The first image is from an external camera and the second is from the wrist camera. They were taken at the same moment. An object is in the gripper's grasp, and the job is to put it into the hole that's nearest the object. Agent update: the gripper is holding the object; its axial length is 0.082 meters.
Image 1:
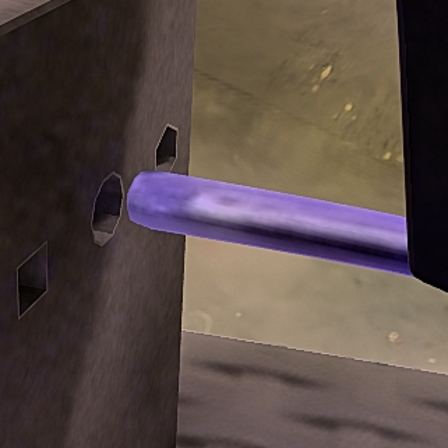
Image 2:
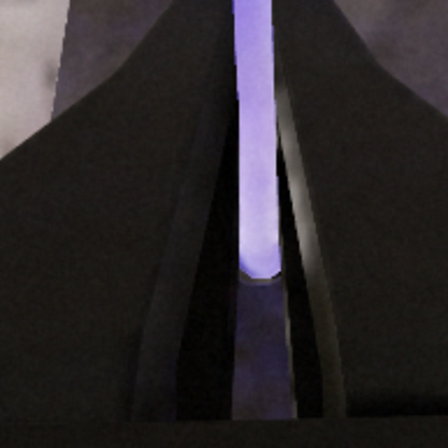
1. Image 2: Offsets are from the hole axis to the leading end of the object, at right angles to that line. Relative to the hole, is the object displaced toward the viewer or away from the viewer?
Toward the viewer
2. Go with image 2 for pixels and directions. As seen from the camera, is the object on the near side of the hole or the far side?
near
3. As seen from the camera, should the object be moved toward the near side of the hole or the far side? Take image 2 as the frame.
far
